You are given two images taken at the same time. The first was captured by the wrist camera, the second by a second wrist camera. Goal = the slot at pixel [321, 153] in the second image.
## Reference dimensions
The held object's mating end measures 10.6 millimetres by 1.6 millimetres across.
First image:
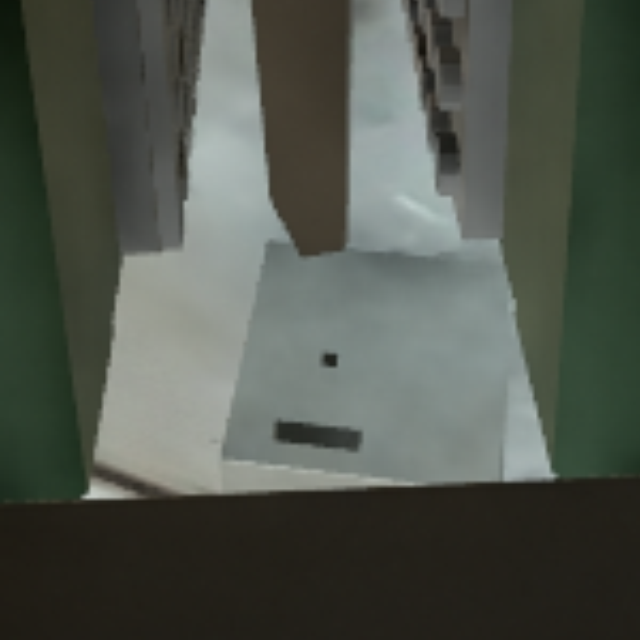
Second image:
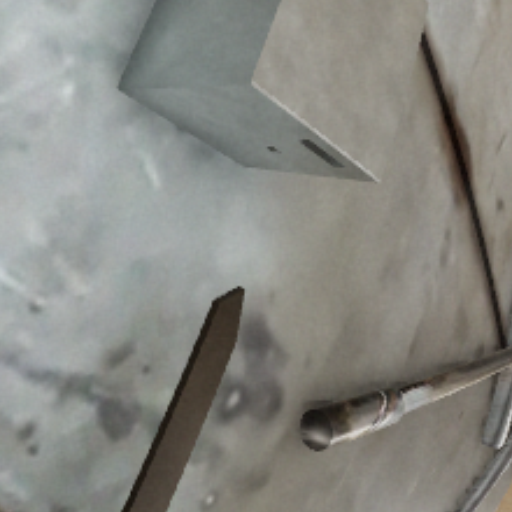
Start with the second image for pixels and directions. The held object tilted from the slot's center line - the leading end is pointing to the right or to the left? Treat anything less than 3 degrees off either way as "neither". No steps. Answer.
neither
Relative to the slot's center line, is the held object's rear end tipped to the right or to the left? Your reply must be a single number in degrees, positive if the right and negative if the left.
-1
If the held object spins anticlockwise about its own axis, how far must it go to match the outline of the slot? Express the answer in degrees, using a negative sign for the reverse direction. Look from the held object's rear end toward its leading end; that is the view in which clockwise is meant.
11
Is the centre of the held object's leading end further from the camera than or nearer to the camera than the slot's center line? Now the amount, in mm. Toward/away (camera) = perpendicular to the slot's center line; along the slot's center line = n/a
8.1 mm further
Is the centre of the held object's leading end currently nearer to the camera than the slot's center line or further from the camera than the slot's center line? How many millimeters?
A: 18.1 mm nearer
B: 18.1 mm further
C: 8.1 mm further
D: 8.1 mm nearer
C
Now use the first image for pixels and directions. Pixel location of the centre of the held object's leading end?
(309, 255)
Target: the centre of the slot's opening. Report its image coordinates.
(317, 435)
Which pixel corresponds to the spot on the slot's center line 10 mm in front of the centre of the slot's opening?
(315, 395)
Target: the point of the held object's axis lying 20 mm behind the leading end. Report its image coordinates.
(305, 150)
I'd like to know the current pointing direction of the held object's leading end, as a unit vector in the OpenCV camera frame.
[0.02, 0.78, 0.63]
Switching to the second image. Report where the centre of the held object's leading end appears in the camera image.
(239, 286)
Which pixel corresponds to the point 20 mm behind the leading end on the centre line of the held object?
(199, 384)
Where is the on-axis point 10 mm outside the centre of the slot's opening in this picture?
(304, 205)
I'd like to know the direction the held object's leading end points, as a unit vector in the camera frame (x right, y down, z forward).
[0.37, -0.91, 0.18]
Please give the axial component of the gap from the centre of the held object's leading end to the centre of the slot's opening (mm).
27.0
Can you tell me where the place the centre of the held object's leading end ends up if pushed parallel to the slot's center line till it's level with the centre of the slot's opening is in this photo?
(288, 154)
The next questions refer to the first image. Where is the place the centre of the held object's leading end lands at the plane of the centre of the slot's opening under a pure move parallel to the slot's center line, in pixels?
(314, 372)
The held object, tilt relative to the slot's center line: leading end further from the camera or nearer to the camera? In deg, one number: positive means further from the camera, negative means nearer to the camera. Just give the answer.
-1
